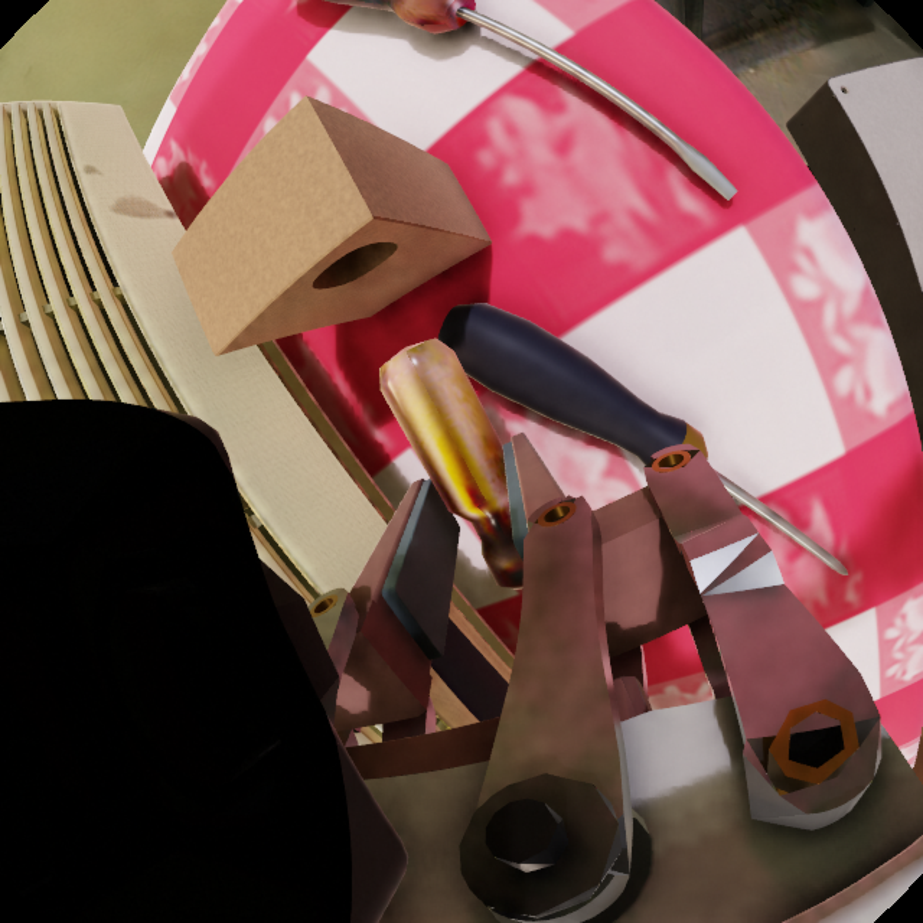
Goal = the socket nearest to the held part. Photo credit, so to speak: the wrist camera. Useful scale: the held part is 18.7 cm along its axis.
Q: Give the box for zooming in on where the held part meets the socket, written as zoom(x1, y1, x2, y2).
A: zoom(160, 140, 600, 580)
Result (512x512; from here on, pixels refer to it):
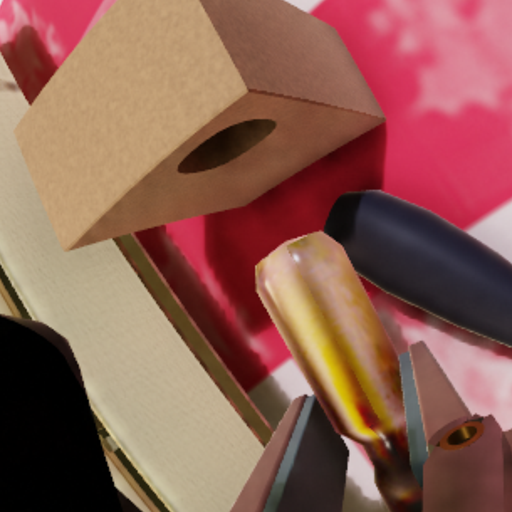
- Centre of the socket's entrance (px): (227,146)
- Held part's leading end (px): (285,241)
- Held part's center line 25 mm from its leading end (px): (331,328)
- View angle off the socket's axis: 73°
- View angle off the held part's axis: 85°
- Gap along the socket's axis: 25 mm
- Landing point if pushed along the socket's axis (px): (240,156)
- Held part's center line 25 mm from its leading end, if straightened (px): (329,328)
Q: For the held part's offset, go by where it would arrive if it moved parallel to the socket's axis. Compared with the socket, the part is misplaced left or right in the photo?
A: Right
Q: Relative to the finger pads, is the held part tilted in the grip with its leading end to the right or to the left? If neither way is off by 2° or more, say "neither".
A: neither
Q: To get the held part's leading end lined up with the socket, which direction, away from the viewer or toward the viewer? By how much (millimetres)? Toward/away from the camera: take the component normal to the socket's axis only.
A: Toward, 13 mm
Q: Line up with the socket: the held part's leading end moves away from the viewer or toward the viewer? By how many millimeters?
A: Toward, 13 mm
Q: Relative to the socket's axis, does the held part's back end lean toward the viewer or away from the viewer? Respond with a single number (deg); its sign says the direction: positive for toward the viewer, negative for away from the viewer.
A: 1
